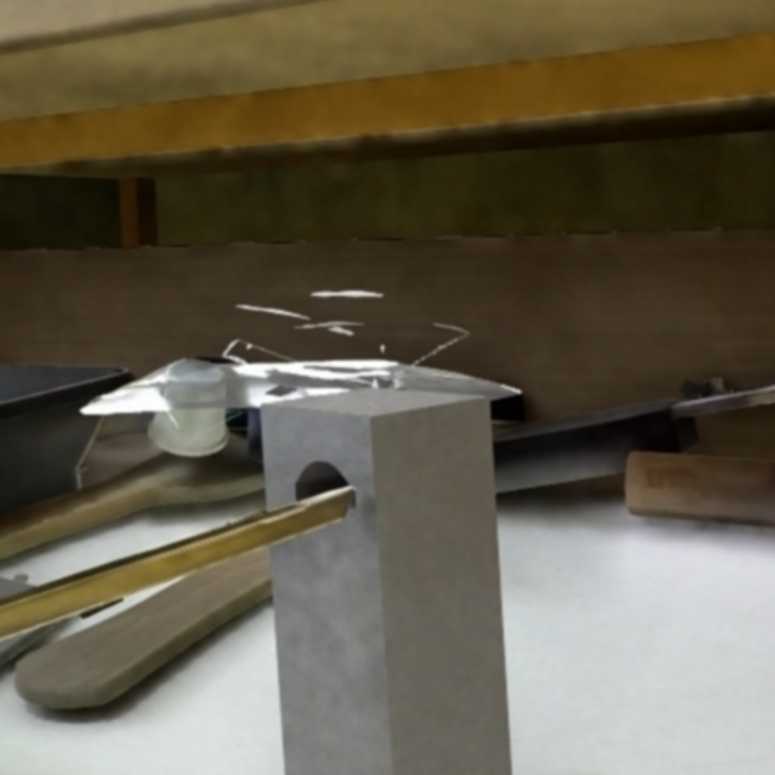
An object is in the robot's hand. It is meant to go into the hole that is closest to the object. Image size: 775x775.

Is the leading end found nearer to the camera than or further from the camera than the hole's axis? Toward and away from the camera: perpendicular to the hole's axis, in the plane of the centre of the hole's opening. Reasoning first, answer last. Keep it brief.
Leading end at [353, 488], hole at [323, 486]
Gap along the axis ≈ 1.1 mm
Pushed straight in, it lands at [359, 487]
Its miss has a component of 34.9 px nearer to the camera
Scale that way ≈ 4.23 px/mm
Offset = 34.9 / 4.23 = 8.3 mm
So: Nearer

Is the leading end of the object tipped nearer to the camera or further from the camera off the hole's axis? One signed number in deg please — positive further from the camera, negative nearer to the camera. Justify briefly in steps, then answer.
If it were straight, the object would be seen about 53° from end-on
It's seen about 52° from end-on
Its tail end leans 53 - 52 = 1° nearer to the camera, so its leading end points further from the camera
So: 1

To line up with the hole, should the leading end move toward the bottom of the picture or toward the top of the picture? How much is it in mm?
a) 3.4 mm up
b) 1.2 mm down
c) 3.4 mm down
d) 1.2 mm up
d

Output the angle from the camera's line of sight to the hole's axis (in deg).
54 degrees

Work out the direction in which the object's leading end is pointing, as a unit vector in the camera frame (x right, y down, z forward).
[0.78, -0.19, 0.60]

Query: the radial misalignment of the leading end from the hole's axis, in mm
8.3 mm
